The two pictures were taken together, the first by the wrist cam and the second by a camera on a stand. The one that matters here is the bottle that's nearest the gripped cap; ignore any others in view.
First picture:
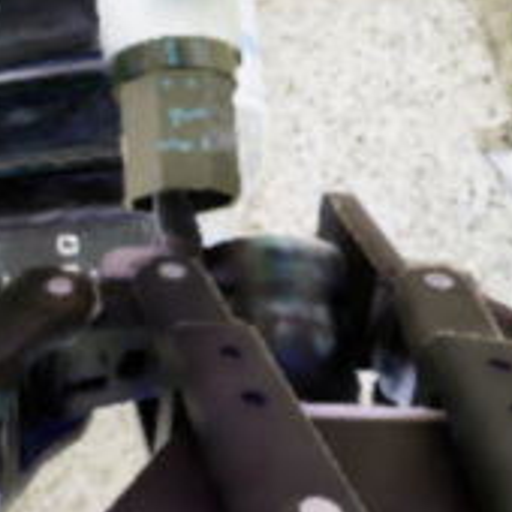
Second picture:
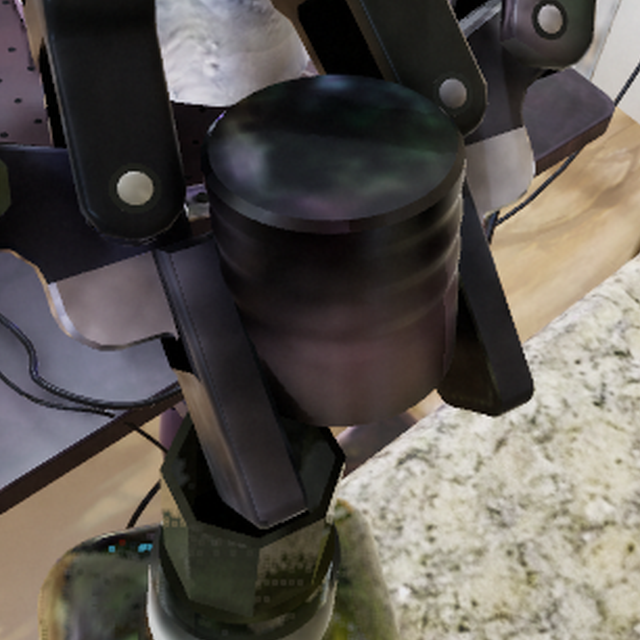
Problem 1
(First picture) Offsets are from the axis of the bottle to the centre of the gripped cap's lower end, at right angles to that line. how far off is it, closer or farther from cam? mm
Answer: closer, 3 mm
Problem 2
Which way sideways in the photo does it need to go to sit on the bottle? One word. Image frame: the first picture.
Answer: left
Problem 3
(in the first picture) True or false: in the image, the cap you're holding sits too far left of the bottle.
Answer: False
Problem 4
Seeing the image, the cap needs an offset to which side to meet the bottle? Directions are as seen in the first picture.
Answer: The left
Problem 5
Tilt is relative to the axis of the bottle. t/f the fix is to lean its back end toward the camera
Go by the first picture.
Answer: false
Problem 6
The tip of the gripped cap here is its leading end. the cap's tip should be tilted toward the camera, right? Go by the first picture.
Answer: yes
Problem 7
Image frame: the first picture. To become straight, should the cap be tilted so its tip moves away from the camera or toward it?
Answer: It should be tilted so its tip moves toward the camera.
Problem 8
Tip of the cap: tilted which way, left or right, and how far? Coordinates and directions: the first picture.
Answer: 1.6° to the right
